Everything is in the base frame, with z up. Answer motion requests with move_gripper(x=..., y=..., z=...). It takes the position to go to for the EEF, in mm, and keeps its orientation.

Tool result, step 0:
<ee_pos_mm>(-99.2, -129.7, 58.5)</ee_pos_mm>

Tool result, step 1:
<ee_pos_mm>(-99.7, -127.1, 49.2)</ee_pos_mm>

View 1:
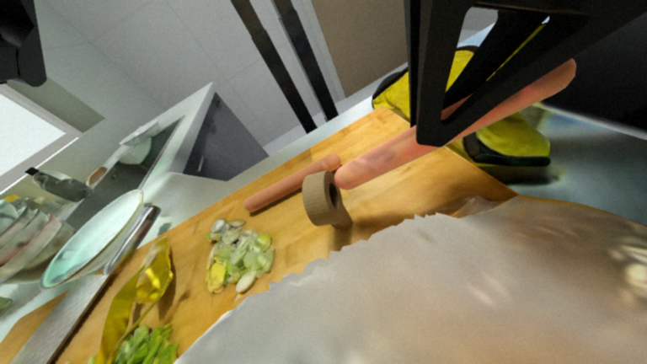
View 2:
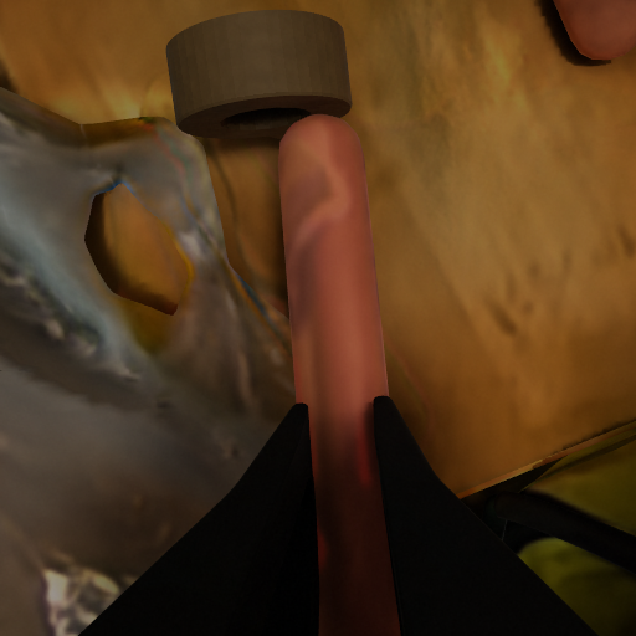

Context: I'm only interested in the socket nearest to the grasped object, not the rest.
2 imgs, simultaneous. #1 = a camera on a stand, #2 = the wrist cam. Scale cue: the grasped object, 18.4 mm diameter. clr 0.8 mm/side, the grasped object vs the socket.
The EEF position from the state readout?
(-99.7, -127.1, 49.2)
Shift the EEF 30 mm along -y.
move_gripper(x=-99.7, y=-157.1, z=49.2)
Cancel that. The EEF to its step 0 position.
move_gripper(x=-99.2, y=-129.7, z=58.5)
